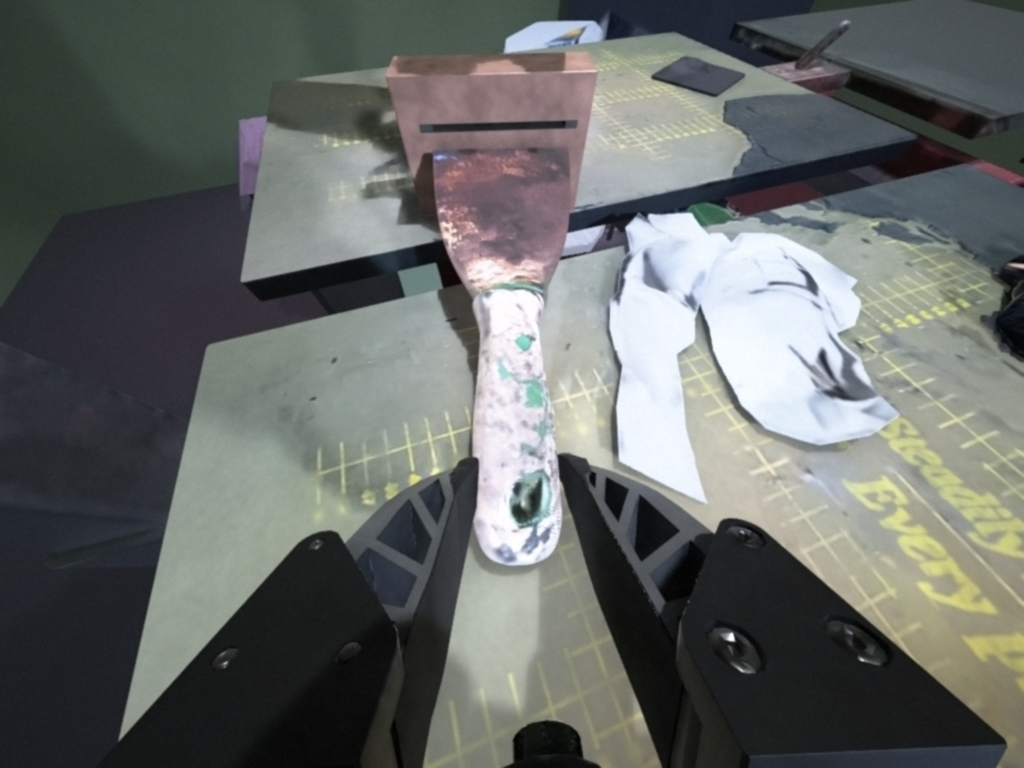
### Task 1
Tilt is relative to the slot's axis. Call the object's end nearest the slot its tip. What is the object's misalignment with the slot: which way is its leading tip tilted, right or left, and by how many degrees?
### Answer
Right, 2 degrees
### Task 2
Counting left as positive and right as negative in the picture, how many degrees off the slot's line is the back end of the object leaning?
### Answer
2°
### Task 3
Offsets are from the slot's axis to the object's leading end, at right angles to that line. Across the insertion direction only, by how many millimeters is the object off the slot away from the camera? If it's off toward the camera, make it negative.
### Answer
+3 mm
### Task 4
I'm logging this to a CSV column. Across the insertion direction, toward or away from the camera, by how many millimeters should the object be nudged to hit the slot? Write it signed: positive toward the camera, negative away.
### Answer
3
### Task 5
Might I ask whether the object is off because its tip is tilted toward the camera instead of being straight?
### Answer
Yes
